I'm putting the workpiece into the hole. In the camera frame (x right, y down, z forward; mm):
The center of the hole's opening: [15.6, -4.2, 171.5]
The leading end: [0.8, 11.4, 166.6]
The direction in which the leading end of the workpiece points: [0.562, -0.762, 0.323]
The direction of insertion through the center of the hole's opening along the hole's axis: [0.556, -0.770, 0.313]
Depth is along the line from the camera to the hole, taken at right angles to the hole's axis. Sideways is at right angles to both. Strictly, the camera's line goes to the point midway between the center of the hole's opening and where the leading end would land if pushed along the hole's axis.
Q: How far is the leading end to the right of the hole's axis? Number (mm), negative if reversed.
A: -3.0

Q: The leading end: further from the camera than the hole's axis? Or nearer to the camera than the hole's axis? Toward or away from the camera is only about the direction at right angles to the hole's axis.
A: Further

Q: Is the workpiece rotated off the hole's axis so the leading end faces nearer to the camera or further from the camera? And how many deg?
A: Further, 1 degree

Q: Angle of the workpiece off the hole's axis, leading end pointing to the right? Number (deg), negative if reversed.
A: 1
